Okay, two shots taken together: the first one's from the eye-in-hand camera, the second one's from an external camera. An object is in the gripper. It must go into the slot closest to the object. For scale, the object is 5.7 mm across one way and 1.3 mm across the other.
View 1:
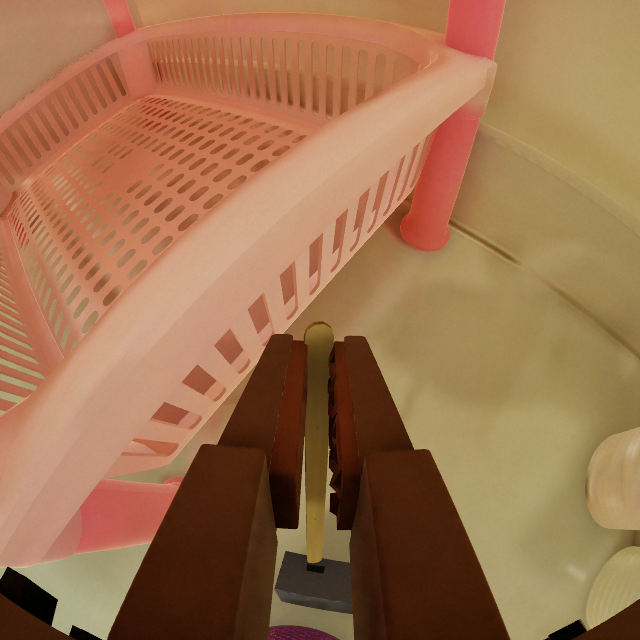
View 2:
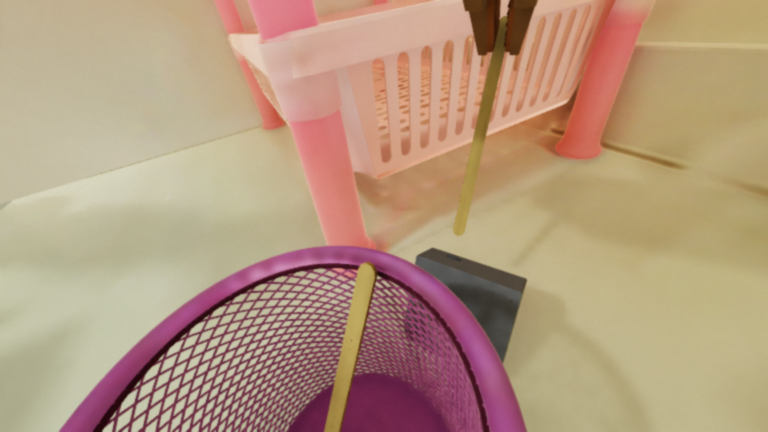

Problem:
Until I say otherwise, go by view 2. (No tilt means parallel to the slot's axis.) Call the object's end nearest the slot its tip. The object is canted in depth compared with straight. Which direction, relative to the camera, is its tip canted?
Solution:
Toward the camera

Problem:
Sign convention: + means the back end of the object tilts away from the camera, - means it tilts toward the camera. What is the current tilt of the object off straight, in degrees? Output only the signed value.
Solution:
+7.7
